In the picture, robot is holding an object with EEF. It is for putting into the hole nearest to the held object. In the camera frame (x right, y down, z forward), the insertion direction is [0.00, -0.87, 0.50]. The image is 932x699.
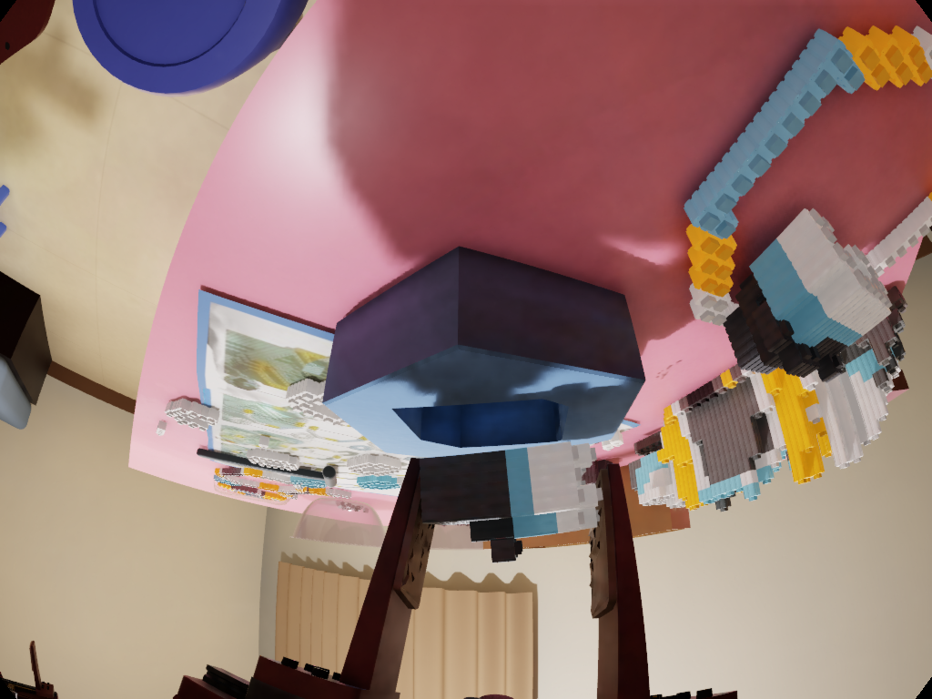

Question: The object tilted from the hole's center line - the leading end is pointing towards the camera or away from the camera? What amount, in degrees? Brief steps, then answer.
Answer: If it were straight, the object would be seen about 77° from end-on
It's seen about 80° from end-on
Its rear end leans 80 - 77 = 3° away from the camera, so its leading end points towards the camera
Answer: Towards, 3°

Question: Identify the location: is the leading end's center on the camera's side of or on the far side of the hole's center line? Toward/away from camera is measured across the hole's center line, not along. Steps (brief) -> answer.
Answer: Leading end at (512, 461), hole at (487, 428)
Gap along the axis ≈ 10.5 mm
Pushed straight in, it lands at (510, 429)
Its miss has a component of 2.1 px away from the camera
Scale that way ≈ 1.0 px/mm
Offset = 2.1 / 1.0 = 2.1 mm
Answer: Far side

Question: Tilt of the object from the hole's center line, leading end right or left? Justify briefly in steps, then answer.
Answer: Leading end at (512, 461)
20 mm back along its center line: (518, 526)
If it were straight, that would be at (514, 526)
The difference has a component of 4.2 px right
At about 3.43 px/mm, that's 4.2 / 3.43 = 1.2 mm
Its rear end leans asin(1.2 / 20) = 3° that way, so its leading end points left
Answer: Left

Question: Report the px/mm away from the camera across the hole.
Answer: 1.0

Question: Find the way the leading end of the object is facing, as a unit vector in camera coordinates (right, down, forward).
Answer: [-0.07, -0.89, 0.45]

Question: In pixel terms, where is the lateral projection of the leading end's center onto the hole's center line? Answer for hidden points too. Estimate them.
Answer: (488, 461)

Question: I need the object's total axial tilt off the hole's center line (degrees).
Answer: 5°
